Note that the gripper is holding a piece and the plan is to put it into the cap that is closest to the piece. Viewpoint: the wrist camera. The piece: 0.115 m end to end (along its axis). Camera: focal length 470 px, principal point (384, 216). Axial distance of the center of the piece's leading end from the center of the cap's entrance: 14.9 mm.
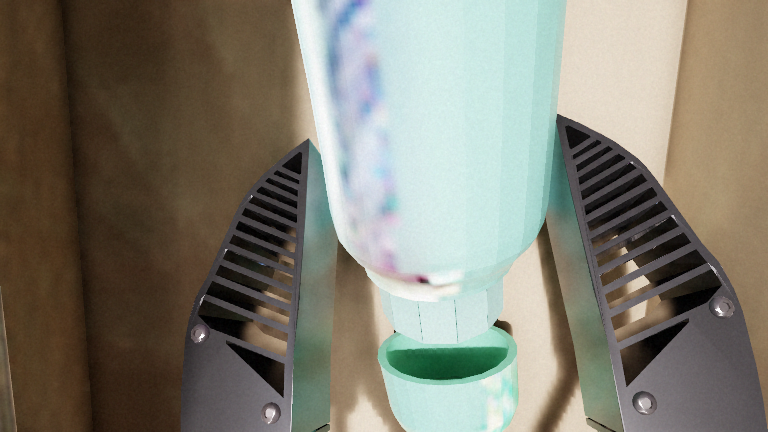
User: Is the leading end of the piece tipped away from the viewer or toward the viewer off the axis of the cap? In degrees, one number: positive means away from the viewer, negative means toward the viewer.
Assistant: 20
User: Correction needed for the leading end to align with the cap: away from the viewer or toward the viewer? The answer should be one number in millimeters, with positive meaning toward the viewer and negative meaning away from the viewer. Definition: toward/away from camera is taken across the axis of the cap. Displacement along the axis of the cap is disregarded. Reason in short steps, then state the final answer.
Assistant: Leading end at (442, 300), cap at (445, 347)
Gap along the axis ≈ 14.9 mm
Pushed straight in, it lands at (447, 348)
Its miss has a component of 0.8 px toward the viewer
Scale that way ≈ 1.59 px/mm
Offset = 0.8 / 1.59 = 0.5 mm
So: -0.5
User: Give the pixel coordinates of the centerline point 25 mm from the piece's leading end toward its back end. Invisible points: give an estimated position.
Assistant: (435, 226)
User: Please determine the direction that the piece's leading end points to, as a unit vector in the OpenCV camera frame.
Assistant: [0.13, 0.86, 0.50]
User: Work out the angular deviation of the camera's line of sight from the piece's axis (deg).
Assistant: 49
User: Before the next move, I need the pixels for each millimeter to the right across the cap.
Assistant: 3.4
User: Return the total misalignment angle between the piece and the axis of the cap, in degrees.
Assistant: 20
